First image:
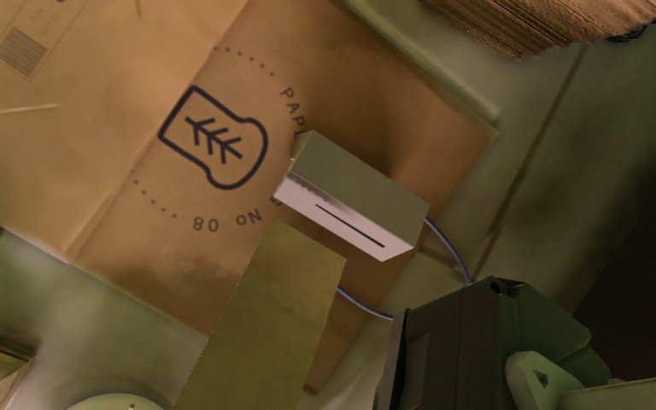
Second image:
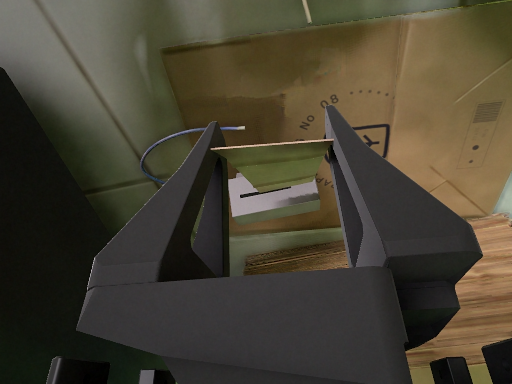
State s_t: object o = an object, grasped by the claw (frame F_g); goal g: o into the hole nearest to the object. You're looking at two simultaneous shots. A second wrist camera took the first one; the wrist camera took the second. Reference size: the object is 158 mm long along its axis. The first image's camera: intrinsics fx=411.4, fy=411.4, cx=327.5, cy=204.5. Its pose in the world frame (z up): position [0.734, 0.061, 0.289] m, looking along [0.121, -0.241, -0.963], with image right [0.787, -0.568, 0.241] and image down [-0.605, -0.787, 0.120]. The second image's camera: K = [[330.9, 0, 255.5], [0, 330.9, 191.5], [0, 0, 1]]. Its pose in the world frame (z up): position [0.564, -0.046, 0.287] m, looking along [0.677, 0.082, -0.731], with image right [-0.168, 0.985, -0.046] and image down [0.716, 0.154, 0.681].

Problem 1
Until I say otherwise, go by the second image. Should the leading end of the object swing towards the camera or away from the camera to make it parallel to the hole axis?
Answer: Towards

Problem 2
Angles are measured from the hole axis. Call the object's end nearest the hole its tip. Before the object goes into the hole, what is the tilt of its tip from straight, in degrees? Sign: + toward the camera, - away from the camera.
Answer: -15.5°

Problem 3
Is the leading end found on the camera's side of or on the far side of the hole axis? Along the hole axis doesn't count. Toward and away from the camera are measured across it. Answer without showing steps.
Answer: Camera's side

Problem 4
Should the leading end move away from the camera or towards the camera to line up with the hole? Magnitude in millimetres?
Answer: Away, 10.4 mm

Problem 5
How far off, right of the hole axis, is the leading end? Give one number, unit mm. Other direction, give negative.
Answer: 18.2

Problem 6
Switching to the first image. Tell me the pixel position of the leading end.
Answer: (310, 238)

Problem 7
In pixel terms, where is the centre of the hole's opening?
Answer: (350, 226)

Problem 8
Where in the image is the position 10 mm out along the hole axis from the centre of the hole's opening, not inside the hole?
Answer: (343, 241)

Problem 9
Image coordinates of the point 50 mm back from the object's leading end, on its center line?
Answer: (275, 322)

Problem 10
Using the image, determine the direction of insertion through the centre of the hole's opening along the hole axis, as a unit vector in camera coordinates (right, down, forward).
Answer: [0.40, -0.79, 0.46]

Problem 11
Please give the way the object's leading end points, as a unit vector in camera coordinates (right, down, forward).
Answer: [0.28, -0.68, 0.68]

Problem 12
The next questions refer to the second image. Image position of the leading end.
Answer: (286, 187)

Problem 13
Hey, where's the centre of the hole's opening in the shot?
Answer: (265, 191)

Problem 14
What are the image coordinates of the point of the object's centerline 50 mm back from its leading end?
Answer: (283, 179)

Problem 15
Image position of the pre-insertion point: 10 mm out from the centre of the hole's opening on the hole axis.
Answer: (263, 187)

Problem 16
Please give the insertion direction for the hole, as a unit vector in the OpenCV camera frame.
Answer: [0.16, 0.35, 0.92]

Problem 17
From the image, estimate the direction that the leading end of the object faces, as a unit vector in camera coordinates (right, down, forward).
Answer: [0.12, 0.09, 0.99]

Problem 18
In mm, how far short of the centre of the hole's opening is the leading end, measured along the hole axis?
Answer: 22.5 mm

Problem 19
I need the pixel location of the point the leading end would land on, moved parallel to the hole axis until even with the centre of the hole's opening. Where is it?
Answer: (287, 196)

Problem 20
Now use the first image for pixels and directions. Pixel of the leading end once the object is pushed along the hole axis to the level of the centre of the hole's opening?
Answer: (327, 204)
